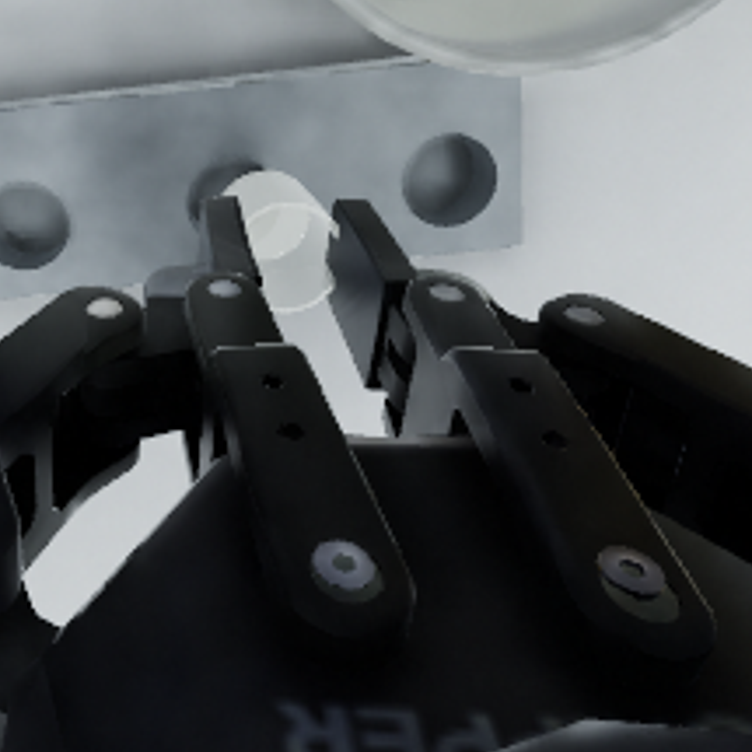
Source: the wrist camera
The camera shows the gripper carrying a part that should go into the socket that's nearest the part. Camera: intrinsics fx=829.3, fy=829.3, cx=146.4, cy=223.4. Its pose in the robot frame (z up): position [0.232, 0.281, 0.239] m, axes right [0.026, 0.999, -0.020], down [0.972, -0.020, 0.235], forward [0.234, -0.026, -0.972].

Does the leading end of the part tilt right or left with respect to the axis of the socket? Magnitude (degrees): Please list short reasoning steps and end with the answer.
Leading end at (264, 216)
20 mm back along its center line: (279, 244)
If it were straight, that would be at (275, 238)
The difference has a component of 4.2 px right
At about 4.8 px/mm, that's 4.2 / 4.8 = 0.9 mm
Its rear end leans asin(0.9 / 20) = 3° that way, so its leading end points left
Answer: Left, 3°
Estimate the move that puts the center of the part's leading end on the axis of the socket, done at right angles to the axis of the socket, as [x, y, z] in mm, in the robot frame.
[2.5, -4.9, 0.0]
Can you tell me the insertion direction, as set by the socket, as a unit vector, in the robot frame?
[0.00, 0.00, -1.00]
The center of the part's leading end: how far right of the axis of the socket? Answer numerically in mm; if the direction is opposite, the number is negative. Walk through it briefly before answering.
Leading end at (264, 216), socket at (233, 203)
Gap along the axis ≈ 26.4 mm
Pushed straight in, it lands at (252, 193)
Its miss has a component of 18.3 px right
Scale that way ≈ 3.8 px/mm
Offset = 18.3 / 3.8 = 4.8 mm
Answer: 4.8
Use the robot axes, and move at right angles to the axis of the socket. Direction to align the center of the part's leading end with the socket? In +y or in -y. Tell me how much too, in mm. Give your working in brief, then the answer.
Move right ≈ -4.8 mm, along [0.03, 1.00, 0.00]
Move down in the image ≈ 2.7 mm, along [1.00, -0.03, 0.00]
y: -4.8 × 1.0 + 2.7 × -0.03 = -4.9 mm
Answer: -y, 4.9 mm
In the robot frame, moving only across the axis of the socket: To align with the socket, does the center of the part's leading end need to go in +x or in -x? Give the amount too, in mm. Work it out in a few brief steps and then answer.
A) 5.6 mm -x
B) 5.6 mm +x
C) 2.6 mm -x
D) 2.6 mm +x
Move right ≈ -4.8 mm, along [0.03, 1.00, 0.00]
Move down in the image ≈ 2.7 mm, along [1.00, -0.03, 0.00]
x: -4.8 × 0.03 + 2.7 × 1.0 = 2.6 mm
Answer: D
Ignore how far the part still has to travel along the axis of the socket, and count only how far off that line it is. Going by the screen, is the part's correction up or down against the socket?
The correction is down on the screen.
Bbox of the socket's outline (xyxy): [186, 157, 280, 249]
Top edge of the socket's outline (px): (234, 157)
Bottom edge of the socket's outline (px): (232, 249)
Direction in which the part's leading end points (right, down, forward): [-0.02, -0.30, 0.95]
